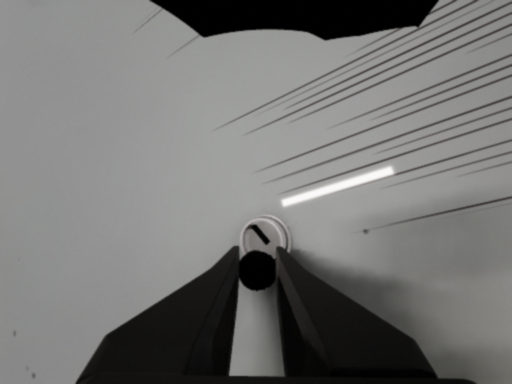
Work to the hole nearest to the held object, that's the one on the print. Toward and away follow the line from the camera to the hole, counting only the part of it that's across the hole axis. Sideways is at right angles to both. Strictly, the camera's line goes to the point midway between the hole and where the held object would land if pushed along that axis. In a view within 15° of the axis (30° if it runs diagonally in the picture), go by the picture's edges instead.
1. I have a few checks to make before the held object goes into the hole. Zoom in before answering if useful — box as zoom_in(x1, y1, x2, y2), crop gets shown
zoom_in(160, 190, 330, 360)
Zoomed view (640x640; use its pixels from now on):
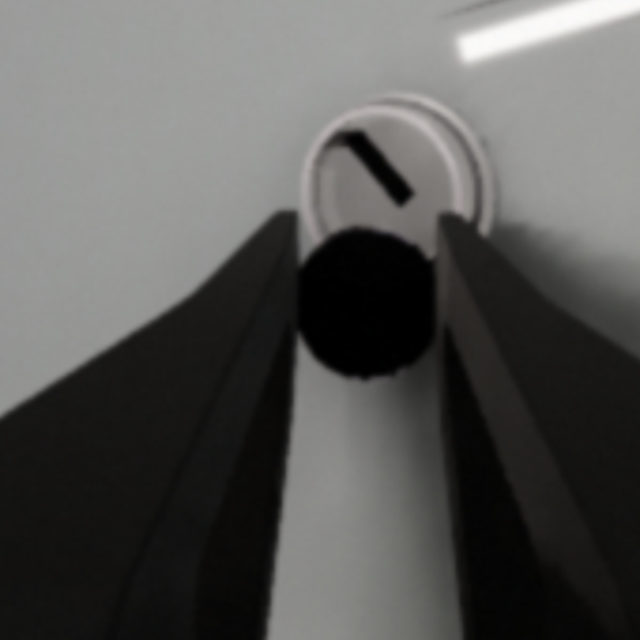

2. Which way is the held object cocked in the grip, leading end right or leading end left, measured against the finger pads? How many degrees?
Hard to tell from this view: somewhere between 24° left and 14° right. A closer look or another angle would help.

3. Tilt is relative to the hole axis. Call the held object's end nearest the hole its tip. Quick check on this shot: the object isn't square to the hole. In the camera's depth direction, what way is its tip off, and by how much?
Away from the camera, 25°

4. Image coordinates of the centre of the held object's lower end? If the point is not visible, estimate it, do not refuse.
[367, 299]

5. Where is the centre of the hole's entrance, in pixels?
[378, 194]

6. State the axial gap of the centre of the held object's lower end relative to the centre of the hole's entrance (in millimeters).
5 mm
